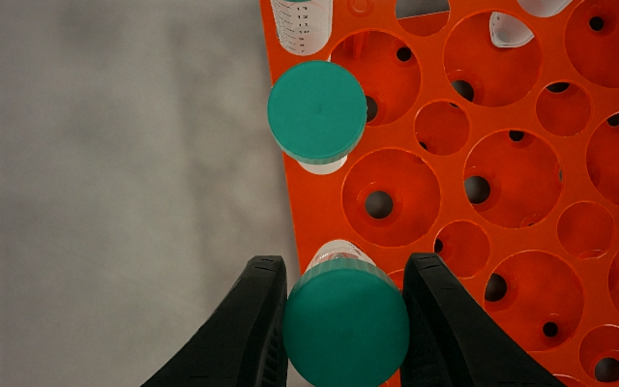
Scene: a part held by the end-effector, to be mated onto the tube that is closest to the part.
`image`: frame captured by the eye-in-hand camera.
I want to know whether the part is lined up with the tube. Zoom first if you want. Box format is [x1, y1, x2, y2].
[210, 177, 420, 387]
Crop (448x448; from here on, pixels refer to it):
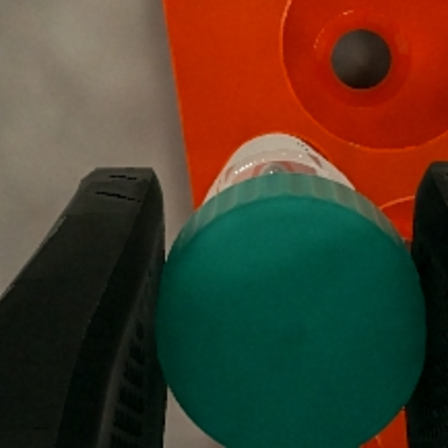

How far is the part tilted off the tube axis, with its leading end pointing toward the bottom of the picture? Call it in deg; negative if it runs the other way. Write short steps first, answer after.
Leading end at (288, 299)
10 mm back along its center line: (291, 330)
If it were straight, that would be at (291, 315)
The difference has a component of 15.2 px toward the bottom of the picture
At about 13.24 px/mm, that's 15.2 / 13.24 = 1.1 mm
Its rear end leans asin(1.1 / 10) = 6° that way, so its leading end points toward the top of the picture
Answer: -6

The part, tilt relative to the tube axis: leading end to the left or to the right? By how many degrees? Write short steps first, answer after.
Leading end at (288, 299)
10 mm back along its center line: (291, 330)
If it were straight, that would be at (291, 315)
The difference has a component of 0.2 px to the left
At about 13.13 px/mm, that's 0.2 / 13.13 = 0.0 mm
Its rear end leans asin(0.0 / 10) = 0° that way
Answer: 0°

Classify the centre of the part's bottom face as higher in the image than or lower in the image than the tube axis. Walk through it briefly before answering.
Leading end at (288, 299), tube at (282, 235)
Gap along the axis ≈ 19.4 mm
Pushed straight on, it lands at (284, 274)
Its miss has a component of 38.9 px toward the bottom of the picture
Scale that way ≈ 10.43 px/mm
Offset = 38.9 / 10.43 = 3.7 mm
Answer: lower
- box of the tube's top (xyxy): [196, 149, 368, 322]
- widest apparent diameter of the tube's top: 175 px
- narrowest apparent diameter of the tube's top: 171 px
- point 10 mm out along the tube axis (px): (284, 244)
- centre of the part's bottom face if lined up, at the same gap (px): (286, 254)
